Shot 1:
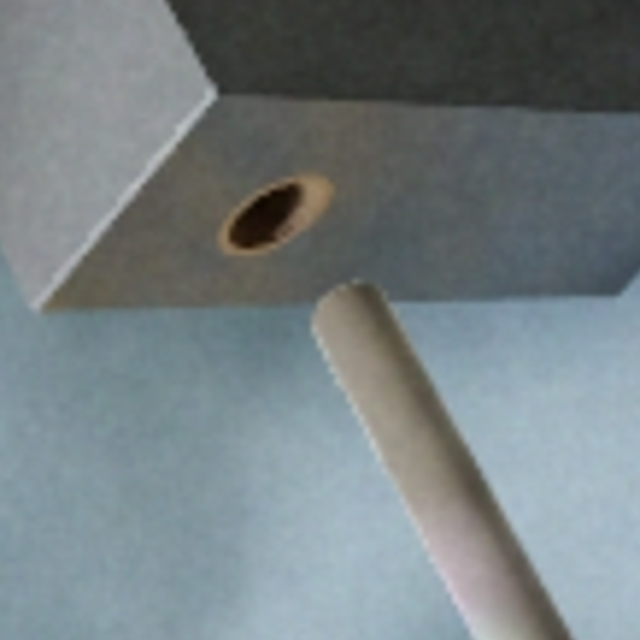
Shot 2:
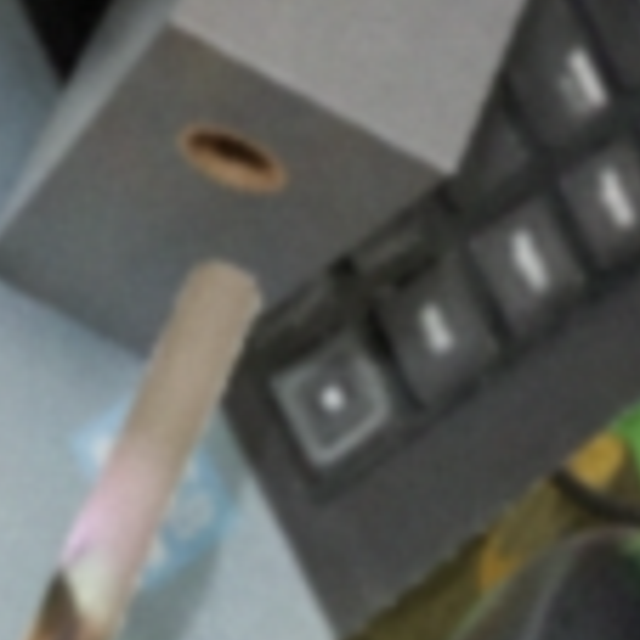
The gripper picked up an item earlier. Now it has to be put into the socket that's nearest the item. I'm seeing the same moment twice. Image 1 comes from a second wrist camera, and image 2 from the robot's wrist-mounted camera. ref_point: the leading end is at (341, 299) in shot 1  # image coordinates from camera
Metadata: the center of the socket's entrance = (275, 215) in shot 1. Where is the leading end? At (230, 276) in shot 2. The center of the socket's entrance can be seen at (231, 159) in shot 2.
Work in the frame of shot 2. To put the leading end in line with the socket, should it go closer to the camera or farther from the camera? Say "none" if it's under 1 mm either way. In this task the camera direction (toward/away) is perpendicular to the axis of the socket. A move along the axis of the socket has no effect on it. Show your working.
Shot 2: leading end at (230, 276), socket at (231, 159)
Shot 1: leading end at (341, 299), socket at (275, 215)
Let g be the gap along the axis, d the offset away from shot 2's camera, and s the offset to the right in shot 2
s ≈ 4.2 mm
In shot 2 it looks 9.5 mm out along the axis: 0.9 g + 0.43 d - 0.01 s = 9.5
In shot 1 it looks 1.4 mm across the axis (right is positive): 0.74 d + 0.67 s = 1.4
Solving: g = 11.5 mm, d = -1.9 mm
So: farther
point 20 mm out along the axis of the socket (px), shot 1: (384, 416)
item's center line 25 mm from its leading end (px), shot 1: (487, 570)
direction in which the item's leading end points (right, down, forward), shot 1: [-0.43, -0.70, 0.56]
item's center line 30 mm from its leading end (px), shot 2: (93, 583)
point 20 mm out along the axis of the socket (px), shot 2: (145, 345)
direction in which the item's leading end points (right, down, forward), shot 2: [0.42, -0.78, 0.46]
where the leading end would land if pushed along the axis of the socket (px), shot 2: (277, 170)
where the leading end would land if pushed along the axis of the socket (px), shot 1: (279, 185)
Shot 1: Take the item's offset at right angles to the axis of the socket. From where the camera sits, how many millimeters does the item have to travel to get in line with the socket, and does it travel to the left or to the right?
1.5 mm, to the left
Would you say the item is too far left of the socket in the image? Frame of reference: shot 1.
No
